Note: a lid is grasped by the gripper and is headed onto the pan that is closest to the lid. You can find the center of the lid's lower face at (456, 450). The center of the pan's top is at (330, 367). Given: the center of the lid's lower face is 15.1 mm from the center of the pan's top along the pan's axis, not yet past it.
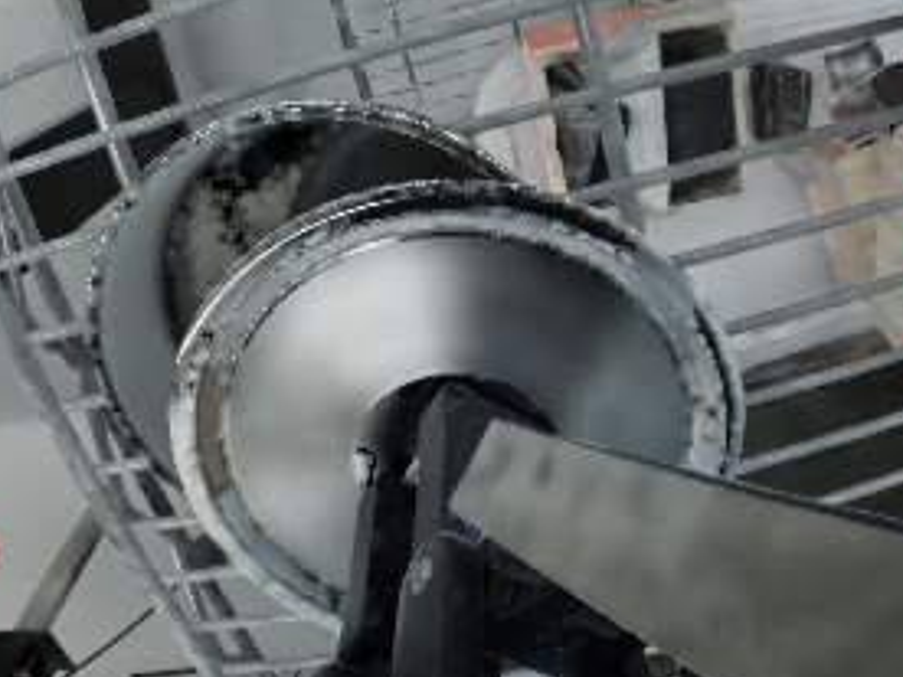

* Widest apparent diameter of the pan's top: 522 px
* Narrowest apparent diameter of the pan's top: 451 px
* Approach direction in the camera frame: [-0.02, -0.34, 0.94]
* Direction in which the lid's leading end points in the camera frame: [-0.03, -0.35, 0.94]
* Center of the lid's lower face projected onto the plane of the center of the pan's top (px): (457, 403)

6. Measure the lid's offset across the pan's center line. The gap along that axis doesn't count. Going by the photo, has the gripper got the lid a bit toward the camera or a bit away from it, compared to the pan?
A bit away from the camera, 3.4 mm.

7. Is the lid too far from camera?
Yes
